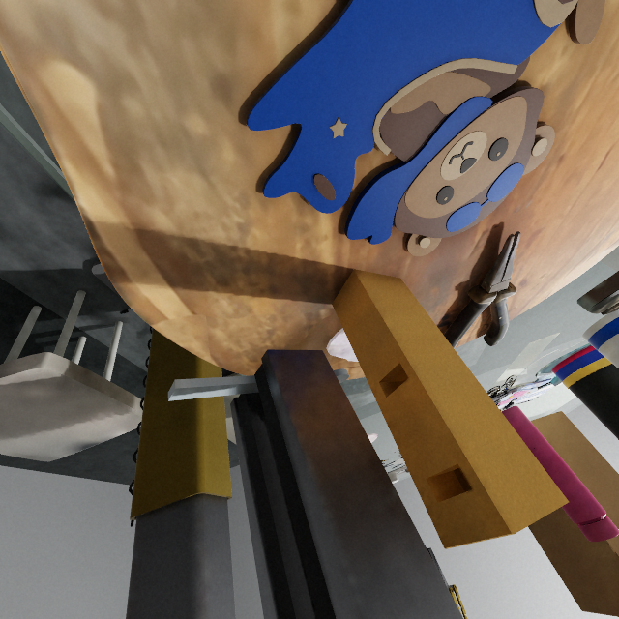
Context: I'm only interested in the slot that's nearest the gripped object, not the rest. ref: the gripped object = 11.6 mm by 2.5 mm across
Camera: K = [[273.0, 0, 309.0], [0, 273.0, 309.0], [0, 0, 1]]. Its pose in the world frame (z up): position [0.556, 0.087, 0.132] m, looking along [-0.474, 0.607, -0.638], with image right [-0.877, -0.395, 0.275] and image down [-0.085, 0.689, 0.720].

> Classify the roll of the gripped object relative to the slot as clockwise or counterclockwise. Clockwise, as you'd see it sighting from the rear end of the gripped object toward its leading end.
clockwise
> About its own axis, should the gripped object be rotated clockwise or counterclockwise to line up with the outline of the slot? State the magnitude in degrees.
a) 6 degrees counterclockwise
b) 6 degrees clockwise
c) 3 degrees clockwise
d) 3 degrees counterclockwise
a
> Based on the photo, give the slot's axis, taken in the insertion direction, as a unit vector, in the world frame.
[-1.00, 0.00, 0.00]
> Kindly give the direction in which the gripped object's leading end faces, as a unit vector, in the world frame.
[-0.99, 0.12, -0.10]
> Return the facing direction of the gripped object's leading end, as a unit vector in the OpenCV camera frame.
[0.79, 0.10, 0.60]
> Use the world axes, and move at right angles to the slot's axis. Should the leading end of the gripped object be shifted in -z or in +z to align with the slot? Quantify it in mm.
2.2 mm +z
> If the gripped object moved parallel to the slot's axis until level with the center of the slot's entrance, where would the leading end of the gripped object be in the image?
[391, 375]
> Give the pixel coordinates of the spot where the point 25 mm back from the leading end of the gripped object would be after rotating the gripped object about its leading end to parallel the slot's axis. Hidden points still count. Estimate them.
[290, 379]
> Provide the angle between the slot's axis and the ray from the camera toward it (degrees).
45
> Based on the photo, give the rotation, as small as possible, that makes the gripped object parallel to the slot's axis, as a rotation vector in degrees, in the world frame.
[0, 6, 7]
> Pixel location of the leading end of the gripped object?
[344, 377]
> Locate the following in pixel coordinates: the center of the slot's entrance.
[392, 380]
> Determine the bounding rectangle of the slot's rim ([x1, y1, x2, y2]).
[378, 362, 408, 397]
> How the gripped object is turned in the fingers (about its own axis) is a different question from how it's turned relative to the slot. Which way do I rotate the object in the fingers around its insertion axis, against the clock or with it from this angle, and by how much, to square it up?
Against the clock, 6°
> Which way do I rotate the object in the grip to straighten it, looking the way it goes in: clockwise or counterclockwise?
counterclockwise
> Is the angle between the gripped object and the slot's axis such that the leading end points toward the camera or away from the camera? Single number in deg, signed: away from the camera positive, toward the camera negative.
9
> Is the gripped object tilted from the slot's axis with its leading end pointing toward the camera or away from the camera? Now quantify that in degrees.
9 degrees away
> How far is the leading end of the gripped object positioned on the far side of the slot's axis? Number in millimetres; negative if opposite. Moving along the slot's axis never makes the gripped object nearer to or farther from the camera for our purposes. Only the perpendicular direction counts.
0.6
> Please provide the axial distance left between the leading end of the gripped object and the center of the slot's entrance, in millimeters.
26.5
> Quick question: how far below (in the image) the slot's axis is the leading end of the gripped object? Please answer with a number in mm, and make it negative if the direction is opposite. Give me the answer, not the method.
-2.2
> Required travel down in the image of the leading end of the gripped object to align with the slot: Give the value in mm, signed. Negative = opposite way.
2.2
